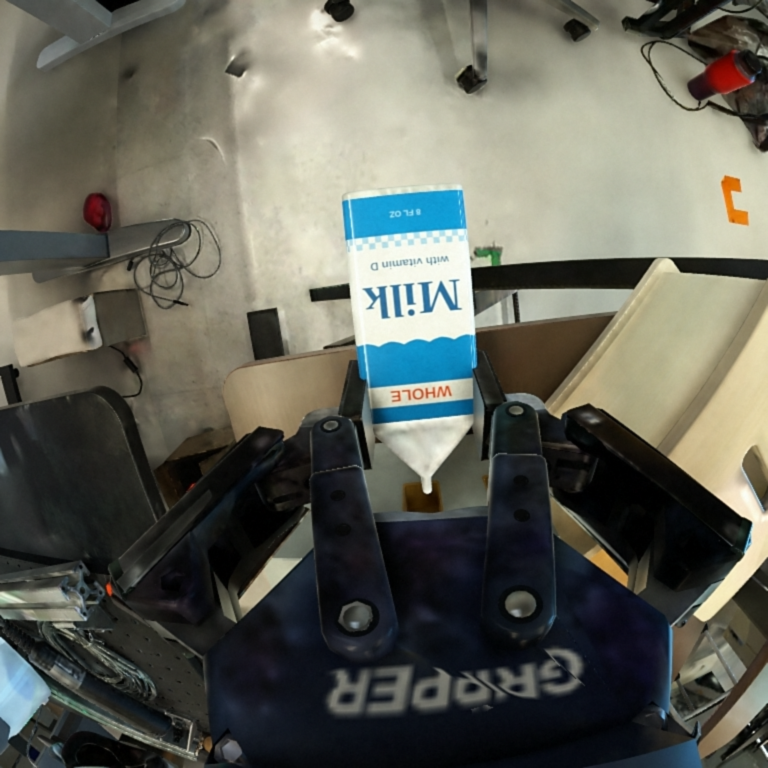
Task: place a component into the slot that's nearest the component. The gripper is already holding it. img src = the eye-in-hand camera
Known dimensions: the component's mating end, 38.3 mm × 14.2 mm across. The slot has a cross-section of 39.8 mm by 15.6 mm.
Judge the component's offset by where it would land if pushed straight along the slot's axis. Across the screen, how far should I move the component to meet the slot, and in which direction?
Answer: 1.8 mm to the left
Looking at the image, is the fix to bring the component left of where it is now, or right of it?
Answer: The fix is to bring it left.
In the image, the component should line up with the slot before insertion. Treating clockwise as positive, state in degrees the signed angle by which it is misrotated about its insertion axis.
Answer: -2°
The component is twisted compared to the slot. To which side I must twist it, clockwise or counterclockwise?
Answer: Clockwise
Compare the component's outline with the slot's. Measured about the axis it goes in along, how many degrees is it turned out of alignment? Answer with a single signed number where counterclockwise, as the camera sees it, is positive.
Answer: +2 degrees
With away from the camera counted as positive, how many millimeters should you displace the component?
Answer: 2.1 mm
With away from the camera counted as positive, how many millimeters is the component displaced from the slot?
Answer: -2.1 mm
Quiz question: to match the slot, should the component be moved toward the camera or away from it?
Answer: Away from it
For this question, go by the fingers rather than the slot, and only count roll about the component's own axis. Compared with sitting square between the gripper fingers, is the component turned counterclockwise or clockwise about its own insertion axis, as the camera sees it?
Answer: Counterclockwise
